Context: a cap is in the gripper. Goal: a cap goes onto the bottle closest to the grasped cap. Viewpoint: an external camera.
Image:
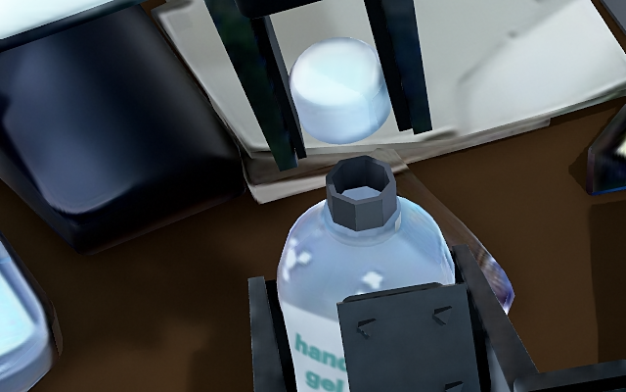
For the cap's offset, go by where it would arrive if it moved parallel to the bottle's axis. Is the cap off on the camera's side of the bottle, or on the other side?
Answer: the camera's side
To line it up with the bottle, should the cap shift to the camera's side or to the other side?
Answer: the other side
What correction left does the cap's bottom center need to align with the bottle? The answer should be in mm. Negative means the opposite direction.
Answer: -2.6
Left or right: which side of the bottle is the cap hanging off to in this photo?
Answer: left
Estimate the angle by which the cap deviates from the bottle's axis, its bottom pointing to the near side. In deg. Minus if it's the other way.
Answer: -11.7
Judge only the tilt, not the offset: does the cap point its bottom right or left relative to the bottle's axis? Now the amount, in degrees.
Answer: Right, 7.4°
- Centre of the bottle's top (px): [360, 179]
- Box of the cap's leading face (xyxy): [297, 67, 391, 144]
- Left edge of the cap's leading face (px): [297, 111]
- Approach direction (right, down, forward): [0.06, 0.71, 0.70]
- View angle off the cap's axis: 37.7°
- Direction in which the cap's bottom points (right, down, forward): [0.19, 0.54, 0.82]
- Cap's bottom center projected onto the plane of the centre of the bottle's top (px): [350, 188]
